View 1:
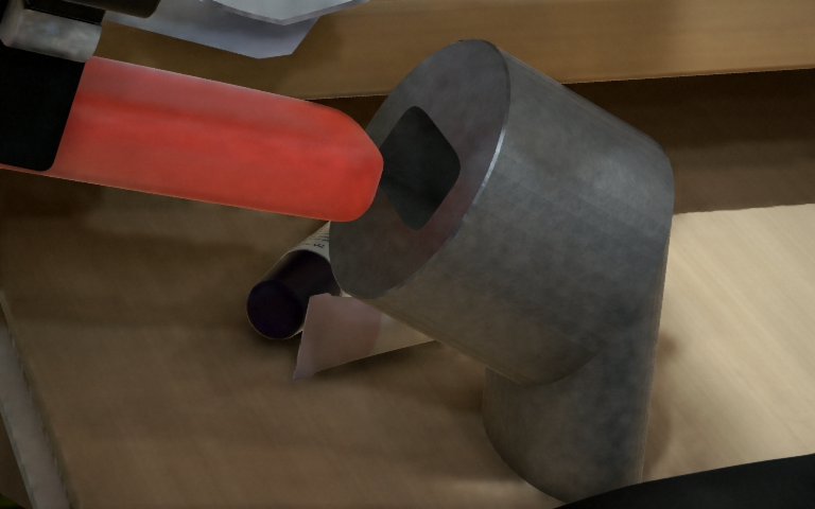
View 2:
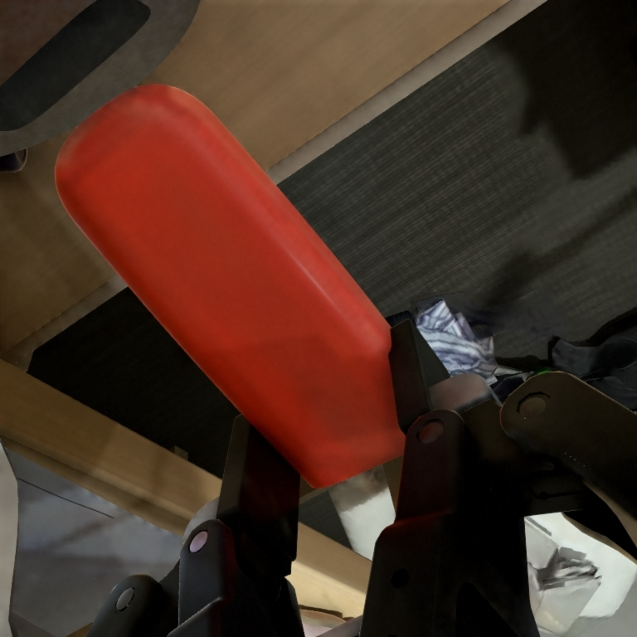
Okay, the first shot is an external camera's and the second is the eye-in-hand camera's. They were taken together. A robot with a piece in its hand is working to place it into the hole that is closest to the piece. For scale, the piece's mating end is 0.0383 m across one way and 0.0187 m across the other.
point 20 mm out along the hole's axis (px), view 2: (123, 161)
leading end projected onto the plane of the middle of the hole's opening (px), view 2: (71, 77)
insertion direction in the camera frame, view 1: [0.78, 0.42, 0.46]

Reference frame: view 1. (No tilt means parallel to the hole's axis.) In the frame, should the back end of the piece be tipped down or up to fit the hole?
up

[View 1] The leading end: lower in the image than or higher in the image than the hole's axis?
lower

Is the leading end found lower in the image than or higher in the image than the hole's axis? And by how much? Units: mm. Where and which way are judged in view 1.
lower, 5.3 mm
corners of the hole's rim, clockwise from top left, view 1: (415, 95), (466, 167), (415, 240), (366, 166)
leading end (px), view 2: (95, 112)
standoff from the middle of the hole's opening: 7.7 mm

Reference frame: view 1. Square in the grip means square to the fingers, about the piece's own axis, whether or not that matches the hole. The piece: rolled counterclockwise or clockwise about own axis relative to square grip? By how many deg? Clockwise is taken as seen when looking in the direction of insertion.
counterclockwise, 3°
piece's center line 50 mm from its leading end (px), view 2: (250, 294)
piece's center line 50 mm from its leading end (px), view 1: (158, 129)

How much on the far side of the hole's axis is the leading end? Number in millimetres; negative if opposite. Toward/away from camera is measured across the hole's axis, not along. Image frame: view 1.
2.9

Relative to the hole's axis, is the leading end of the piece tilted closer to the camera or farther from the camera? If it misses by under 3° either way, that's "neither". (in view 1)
closer

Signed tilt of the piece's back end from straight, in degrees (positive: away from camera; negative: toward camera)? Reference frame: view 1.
+4°
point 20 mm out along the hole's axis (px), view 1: (344, 127)
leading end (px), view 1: (371, 169)
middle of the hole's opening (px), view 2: (59, 68)

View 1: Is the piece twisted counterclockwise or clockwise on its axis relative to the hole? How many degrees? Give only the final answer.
counterclockwise, 2°

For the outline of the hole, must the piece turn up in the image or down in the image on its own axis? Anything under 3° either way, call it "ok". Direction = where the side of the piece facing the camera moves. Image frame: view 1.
ok
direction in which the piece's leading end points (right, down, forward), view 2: [-0.57, -0.70, -0.43]
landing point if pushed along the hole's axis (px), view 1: (398, 184)

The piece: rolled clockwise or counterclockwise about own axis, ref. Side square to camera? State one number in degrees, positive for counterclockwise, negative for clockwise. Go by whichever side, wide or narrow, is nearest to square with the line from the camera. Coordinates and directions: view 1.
-18
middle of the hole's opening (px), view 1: (415, 166)
